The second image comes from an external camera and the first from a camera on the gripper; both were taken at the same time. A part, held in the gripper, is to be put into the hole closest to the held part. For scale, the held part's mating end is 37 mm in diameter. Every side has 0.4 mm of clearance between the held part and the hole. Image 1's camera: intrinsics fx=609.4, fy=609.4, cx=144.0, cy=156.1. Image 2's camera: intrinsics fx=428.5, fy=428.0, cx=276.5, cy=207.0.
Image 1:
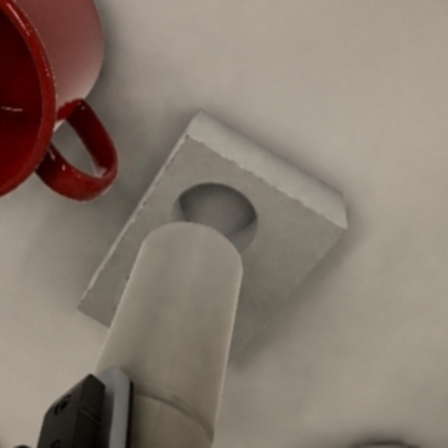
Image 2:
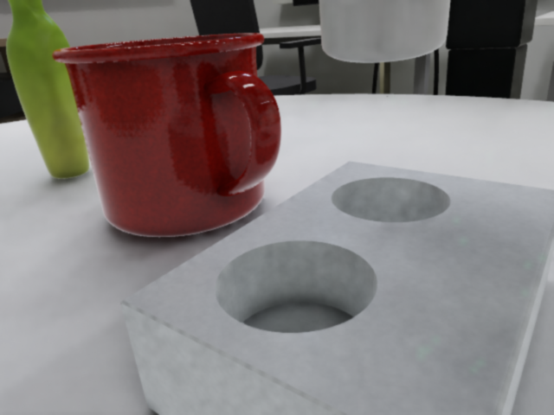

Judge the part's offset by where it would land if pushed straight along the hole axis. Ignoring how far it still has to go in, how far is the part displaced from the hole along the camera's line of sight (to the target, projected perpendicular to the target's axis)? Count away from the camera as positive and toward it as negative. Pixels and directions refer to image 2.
+10 mm
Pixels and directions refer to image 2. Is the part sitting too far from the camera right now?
Yes
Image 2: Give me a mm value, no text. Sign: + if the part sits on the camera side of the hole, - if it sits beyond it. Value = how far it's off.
-10
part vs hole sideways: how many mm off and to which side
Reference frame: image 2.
4 mm, left
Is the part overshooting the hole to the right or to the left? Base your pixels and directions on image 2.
left
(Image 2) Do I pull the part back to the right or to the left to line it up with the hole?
right
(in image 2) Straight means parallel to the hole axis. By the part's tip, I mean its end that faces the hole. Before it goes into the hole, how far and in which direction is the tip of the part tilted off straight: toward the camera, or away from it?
9.5° away from the camera
